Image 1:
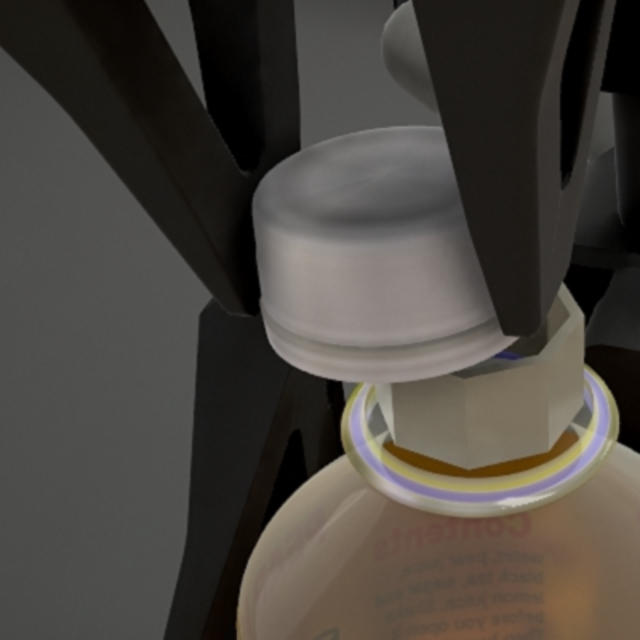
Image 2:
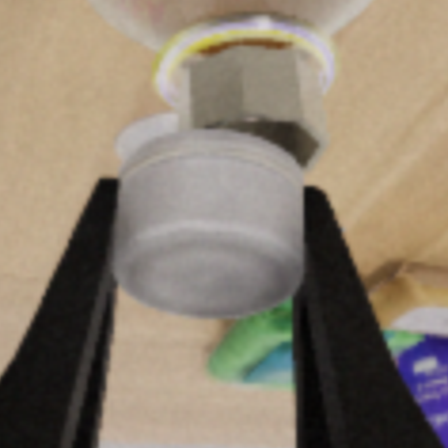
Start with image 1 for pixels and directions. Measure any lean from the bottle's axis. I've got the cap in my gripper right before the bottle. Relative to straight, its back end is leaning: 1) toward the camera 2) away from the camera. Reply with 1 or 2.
2
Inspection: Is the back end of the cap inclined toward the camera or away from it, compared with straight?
The back end is inclined 6° away from the camera.
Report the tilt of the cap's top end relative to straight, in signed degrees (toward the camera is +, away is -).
-6°
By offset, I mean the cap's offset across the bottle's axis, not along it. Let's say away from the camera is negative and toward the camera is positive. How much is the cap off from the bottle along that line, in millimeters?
+2.4 mm
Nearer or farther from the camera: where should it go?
farther
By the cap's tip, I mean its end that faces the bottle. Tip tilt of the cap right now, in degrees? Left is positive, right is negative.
-3°
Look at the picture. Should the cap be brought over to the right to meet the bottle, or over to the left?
right
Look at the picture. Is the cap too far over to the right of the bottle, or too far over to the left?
left
